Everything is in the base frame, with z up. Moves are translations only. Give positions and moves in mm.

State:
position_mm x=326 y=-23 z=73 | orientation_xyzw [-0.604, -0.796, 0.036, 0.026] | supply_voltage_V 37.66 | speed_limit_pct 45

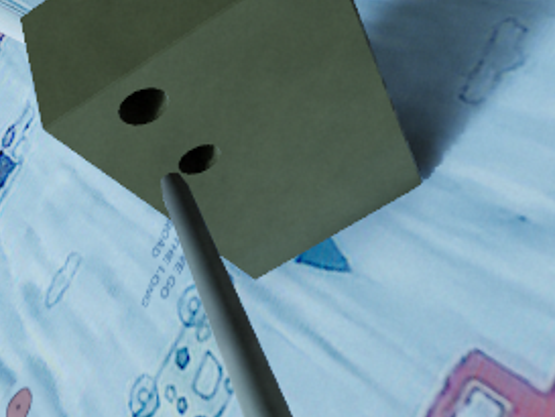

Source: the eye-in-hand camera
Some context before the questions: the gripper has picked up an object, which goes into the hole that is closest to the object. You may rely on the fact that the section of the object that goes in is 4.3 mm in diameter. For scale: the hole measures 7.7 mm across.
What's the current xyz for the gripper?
x=326 y=-23 z=73

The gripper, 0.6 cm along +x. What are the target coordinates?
x=332 y=-23 z=73
